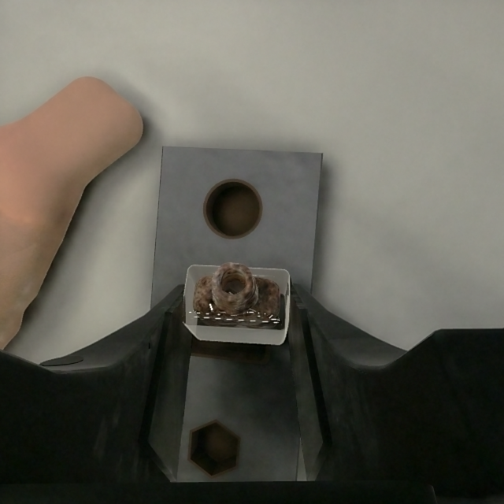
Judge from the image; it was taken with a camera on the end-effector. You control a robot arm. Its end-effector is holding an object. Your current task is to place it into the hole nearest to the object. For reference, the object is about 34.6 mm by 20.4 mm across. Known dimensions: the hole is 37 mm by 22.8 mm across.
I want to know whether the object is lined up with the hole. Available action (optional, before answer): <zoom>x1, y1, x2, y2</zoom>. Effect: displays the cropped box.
<zoom>130, 180, 400, 450</zoom>
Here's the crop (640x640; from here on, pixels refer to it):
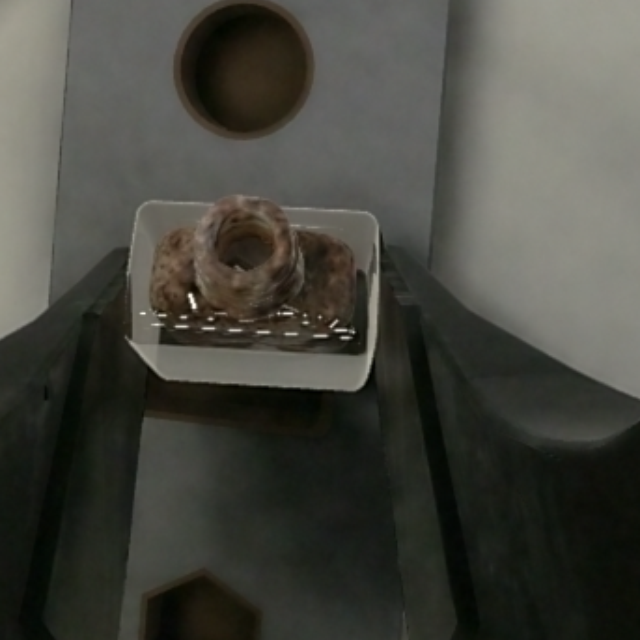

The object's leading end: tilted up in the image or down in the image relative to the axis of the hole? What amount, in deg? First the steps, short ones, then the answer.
Leading end at [264, 325]
30 mm back along its center line: [252, 275]
If it were straight, that would be at [227, 362]
The difference has a component of 85.1 px up in the image
At about 7.41 px/mm, that's 85.1 / 7.41 = 11.5 mm
Its rear end leans asin(11.5 / 30) = 23° that way, so its leading end points down in the image
=> down, 23 degrees

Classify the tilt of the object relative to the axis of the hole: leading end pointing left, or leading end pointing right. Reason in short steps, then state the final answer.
Leading end at [264, 325]
30 mm back along its center line: [252, 275]
If it were straight, that would be at [227, 362]
The difference has a component of 21.0 px right
At about 7.26 px/mm, that's 21.0 / 7.26 = 2.9 mm
Its rear end leans asin(2.9 / 30) = 6° that way, so its leading end points left
=> left

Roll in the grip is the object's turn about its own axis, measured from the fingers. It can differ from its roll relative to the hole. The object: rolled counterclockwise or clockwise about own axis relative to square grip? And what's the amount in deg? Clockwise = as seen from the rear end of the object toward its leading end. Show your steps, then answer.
Across its leading end, its midline runs from [162, 319] to [367, 331]
Square in the fingers, that would run from [162, 328] to [367, 322]
So it's rolled about 5° clockwise
=> clockwise, 5 degrees

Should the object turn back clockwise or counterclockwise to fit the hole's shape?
clockwise

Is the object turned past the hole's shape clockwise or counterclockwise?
counterclockwise

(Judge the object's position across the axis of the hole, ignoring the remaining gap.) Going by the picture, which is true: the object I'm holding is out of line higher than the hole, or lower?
higher
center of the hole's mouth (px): [220, 354]
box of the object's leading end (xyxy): [155, 262, 369, 393]
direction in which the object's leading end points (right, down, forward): [0.03, 0.38, 0.92]
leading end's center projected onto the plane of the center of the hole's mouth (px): [272, 317]
